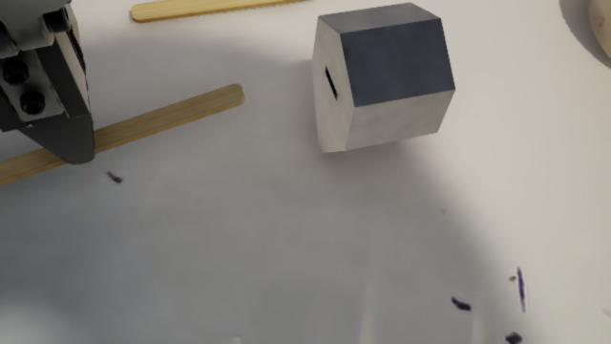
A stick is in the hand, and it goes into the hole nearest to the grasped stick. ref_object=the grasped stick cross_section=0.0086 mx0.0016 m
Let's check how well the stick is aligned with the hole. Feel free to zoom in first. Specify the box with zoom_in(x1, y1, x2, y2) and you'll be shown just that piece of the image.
zoom_in(170, 0, 440, 270)
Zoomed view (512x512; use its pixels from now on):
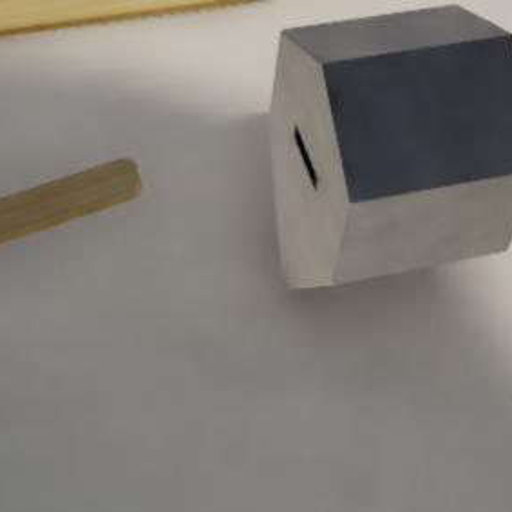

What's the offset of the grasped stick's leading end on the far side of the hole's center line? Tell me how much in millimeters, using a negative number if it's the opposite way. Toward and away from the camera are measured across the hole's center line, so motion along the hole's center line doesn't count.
+3.7

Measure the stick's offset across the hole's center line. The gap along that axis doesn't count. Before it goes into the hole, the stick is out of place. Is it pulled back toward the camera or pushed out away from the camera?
Pushed out

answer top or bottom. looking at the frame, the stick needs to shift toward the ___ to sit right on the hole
bottom

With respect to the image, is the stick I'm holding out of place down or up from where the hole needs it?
up

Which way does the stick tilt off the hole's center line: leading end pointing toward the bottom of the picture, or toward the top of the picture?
Up

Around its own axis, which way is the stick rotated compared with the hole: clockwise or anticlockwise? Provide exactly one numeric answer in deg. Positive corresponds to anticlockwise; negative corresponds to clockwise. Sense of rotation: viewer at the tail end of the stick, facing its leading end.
+15

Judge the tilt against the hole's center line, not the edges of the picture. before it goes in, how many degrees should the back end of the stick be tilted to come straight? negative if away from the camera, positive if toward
+11°

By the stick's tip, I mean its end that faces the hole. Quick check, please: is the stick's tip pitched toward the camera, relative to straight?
Yes
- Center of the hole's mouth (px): (305, 157)
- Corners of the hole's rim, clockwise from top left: (297, 129), (315, 175), (313, 185), (295, 139)
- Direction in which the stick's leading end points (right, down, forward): [0.95, -0.32, 0.01]
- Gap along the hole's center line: 25.1 mm
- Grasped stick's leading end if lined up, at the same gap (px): (144, 184)
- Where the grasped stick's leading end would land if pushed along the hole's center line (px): (297, 147)
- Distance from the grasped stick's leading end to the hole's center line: 4.0 mm
